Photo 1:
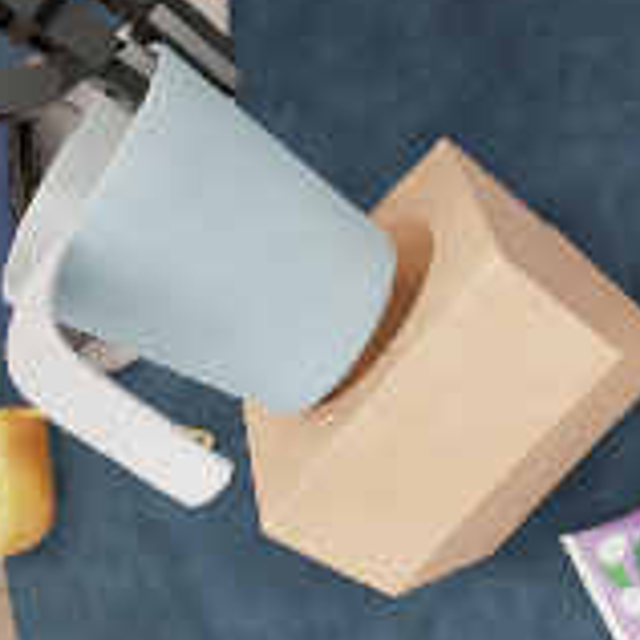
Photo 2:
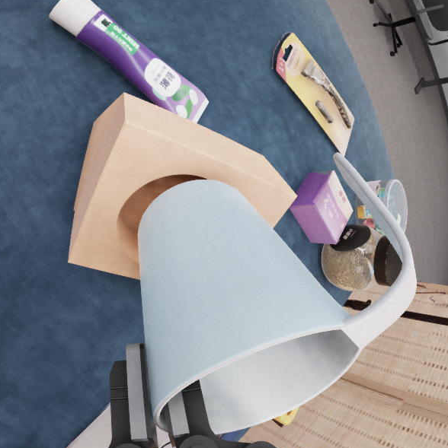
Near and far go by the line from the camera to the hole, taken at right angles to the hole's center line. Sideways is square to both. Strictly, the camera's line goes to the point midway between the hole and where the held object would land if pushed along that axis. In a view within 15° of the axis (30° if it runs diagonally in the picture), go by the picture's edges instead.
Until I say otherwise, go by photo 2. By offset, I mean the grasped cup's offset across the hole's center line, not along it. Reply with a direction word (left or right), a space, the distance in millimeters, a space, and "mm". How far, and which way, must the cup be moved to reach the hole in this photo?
left 9.9 mm
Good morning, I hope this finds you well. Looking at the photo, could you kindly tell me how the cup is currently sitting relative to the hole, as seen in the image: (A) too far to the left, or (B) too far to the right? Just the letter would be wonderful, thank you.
B
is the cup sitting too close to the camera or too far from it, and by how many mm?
too close to the camera, 1.8 mm
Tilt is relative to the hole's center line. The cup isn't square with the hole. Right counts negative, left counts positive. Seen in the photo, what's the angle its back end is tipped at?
-3°
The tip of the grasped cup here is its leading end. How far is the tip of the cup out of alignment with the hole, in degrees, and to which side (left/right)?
3 degrees, left
